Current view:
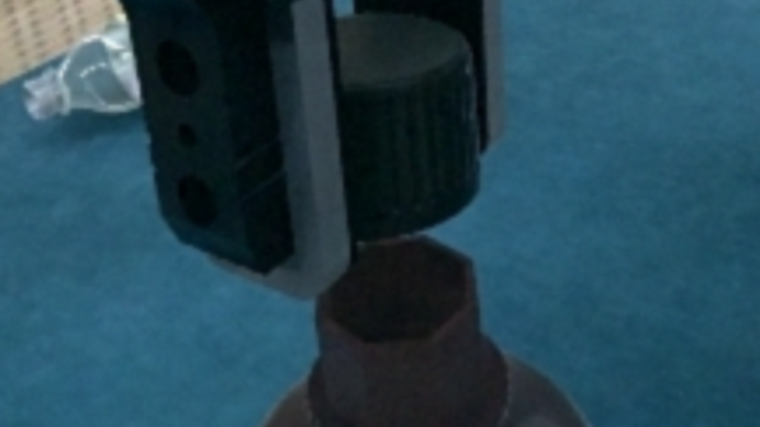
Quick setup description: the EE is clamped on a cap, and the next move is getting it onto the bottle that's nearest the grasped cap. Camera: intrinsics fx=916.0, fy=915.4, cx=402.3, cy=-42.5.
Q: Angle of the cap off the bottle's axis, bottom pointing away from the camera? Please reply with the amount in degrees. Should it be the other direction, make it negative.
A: -4.4
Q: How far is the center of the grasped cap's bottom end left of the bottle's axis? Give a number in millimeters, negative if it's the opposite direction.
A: 1.8
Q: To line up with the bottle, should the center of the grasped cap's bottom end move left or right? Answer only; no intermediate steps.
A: right
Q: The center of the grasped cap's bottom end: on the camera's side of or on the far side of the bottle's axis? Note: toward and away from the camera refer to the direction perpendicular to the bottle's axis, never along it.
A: camera's side
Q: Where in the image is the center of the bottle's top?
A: (395, 287)
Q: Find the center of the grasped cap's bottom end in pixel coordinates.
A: (369, 180)
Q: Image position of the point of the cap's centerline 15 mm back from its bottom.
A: (359, 79)
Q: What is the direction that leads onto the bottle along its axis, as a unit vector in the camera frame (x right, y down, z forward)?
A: [0.09, 0.93, 0.34]
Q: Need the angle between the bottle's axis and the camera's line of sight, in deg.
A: 50.2 degrees
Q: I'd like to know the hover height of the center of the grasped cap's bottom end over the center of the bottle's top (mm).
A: 19.7 mm
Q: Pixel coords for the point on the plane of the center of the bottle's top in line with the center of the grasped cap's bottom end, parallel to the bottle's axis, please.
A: (384, 295)
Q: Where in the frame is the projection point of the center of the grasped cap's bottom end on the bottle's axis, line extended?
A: (382, 173)
